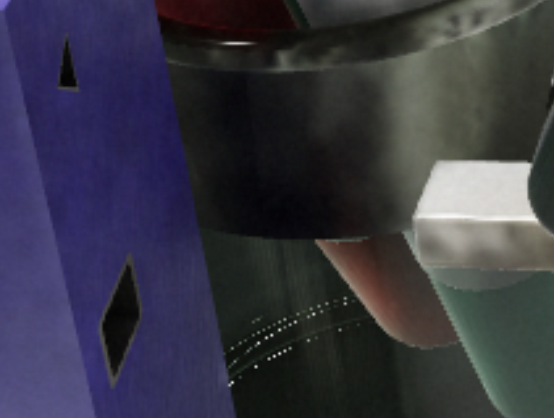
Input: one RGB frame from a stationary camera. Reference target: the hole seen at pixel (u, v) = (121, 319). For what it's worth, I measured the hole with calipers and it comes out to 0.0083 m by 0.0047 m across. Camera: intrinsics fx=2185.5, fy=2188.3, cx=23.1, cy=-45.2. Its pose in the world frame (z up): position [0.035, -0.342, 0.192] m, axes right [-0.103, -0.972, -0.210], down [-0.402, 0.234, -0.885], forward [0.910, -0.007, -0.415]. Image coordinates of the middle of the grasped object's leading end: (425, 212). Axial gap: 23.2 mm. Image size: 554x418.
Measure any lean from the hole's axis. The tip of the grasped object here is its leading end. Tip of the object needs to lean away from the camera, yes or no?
No

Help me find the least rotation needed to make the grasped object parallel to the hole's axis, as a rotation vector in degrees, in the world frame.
[-1, 0, 5]

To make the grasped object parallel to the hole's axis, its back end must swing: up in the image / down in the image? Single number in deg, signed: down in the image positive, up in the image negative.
-3

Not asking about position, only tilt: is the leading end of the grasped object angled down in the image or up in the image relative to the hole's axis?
up

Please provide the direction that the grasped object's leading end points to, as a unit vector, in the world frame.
[0.45, 0.89, 0.01]

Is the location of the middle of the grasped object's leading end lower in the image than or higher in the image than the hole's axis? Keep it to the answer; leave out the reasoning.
higher

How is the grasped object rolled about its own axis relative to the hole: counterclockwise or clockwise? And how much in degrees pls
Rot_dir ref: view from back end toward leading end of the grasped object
0°

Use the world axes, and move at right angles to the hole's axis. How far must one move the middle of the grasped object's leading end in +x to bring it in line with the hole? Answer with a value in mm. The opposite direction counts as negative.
1.3

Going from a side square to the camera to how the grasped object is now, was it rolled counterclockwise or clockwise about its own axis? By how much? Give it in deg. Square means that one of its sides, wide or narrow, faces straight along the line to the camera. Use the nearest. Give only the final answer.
counterclockwise, 32°

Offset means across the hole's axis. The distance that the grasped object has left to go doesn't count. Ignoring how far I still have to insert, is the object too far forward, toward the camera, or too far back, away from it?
It's too far forward.

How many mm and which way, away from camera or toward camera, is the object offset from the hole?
6.4 mm toward the camera.

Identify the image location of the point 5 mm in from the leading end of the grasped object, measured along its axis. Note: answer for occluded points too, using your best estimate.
(501, 214)

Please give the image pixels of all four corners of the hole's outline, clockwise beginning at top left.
(128, 260), (140, 314), (113, 380), (101, 324)

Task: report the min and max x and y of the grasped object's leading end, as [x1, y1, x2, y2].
[410, 157, 440, 269]

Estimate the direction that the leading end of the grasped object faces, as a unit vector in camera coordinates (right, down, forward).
[-0.92, 0.02, 0.40]

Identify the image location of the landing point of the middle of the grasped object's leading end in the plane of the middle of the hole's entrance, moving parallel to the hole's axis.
(91, 222)

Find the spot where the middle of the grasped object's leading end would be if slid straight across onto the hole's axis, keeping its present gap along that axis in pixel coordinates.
(446, 315)
